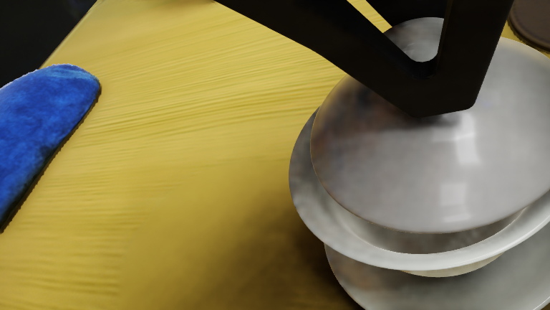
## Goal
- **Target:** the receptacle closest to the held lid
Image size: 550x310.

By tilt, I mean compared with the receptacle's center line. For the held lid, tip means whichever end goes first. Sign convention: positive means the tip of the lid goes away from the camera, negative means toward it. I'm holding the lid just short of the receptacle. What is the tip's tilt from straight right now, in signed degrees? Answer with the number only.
3

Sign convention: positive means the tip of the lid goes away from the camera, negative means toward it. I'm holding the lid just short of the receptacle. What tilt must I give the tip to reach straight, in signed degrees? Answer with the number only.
-3

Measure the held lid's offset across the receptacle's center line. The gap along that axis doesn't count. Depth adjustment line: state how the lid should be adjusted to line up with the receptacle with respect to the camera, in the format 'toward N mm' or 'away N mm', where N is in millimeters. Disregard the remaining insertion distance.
away 1 mm

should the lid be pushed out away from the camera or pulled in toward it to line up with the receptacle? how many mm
pushed out away from the camera, 1 mm

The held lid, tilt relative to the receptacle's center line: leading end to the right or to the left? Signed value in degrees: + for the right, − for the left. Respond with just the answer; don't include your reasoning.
-1

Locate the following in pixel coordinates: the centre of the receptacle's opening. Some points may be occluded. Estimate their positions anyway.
(415, 140)

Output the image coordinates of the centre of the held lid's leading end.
(429, 122)

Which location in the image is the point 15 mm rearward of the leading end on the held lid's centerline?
(421, 87)

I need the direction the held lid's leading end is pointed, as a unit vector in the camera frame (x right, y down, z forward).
[0.40, 0.58, 0.71]

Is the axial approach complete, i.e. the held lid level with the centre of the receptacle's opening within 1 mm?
No

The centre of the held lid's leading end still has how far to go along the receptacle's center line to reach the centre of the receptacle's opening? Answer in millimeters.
8 mm

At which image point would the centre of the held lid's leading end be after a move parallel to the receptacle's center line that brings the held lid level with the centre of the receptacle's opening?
(433, 138)
